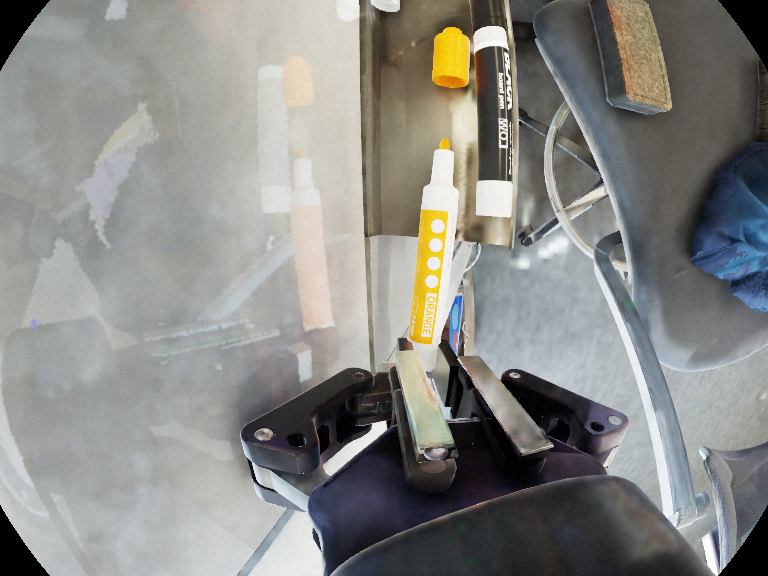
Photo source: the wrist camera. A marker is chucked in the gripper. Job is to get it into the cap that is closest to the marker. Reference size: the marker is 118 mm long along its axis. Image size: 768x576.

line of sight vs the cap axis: 68°
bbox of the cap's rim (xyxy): [436, 76, 464, 86]
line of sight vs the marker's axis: 74°
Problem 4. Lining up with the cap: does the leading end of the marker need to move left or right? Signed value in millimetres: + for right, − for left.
+0.7
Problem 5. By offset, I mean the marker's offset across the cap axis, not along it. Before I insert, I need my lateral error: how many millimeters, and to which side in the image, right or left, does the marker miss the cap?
0.7 mm, left
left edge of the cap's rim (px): (435, 80)
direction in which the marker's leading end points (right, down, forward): [0.08, -0.97, -0.23]
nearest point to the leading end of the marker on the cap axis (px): (446, 139)
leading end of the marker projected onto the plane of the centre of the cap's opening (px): (448, 81)
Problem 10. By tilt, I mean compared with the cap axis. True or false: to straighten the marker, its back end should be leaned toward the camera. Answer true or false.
false
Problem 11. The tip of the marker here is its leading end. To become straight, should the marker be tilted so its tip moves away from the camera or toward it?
It should be tilted so its tip moves toward the camera.
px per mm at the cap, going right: 2.1
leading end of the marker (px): (445, 138)
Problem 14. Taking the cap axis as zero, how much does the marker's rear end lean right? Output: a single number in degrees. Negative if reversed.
0
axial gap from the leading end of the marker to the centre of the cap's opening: 30.7 mm
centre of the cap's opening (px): (450, 81)
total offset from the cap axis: 0.7 mm
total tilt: 5°
